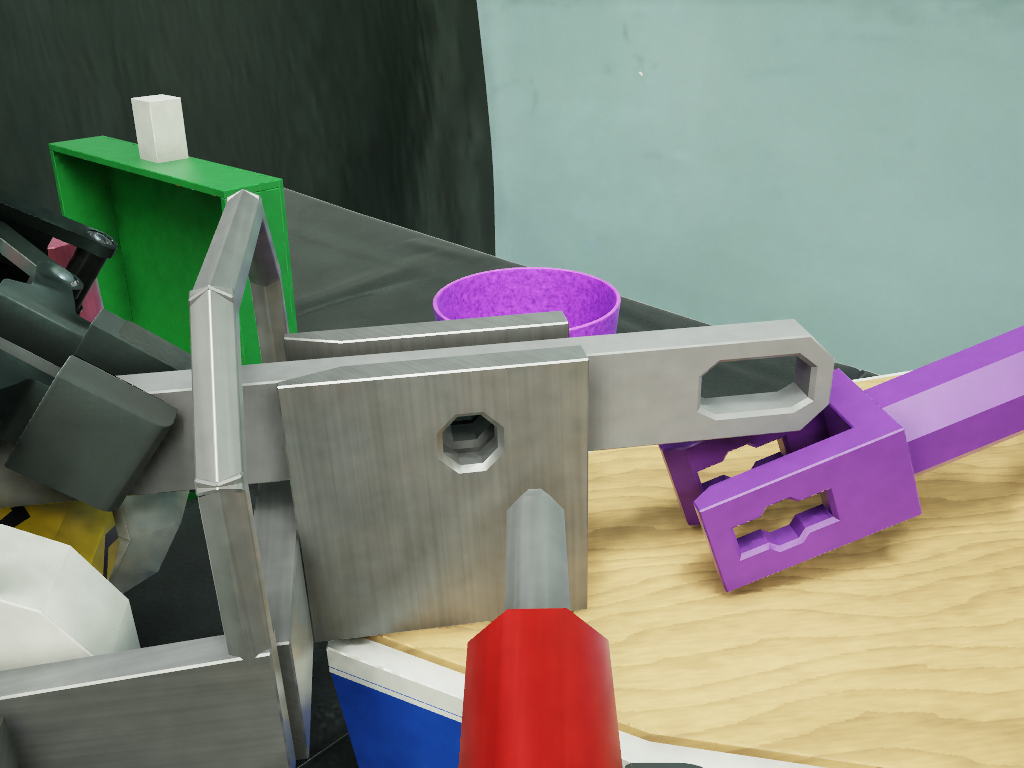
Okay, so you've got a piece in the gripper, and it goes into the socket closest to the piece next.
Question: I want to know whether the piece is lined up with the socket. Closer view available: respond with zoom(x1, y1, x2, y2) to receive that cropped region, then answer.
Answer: zoom(350, 320, 700, 670)
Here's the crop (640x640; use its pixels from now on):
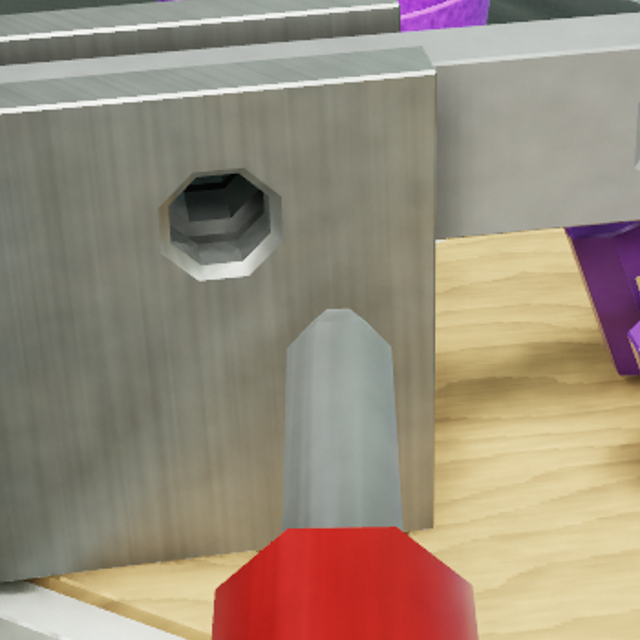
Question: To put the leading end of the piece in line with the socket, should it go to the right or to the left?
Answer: Left
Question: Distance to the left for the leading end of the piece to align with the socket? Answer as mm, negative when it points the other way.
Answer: 7
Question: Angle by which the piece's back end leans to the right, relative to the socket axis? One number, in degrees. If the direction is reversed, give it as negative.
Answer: -9
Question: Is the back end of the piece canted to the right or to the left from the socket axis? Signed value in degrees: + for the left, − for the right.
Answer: 9
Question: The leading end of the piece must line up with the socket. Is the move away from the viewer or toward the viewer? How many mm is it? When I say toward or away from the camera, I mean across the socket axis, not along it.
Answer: Away, 1 mm
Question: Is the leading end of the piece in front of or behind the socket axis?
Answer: In front
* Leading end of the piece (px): (338, 329)
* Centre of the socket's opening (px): (221, 224)
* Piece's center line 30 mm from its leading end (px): (343, 588)
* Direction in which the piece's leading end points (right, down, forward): [0.01, -0.45, 0.89]
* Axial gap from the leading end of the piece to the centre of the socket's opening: 23 mm
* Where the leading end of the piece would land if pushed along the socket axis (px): (296, 195)
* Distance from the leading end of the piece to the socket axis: 7 mm
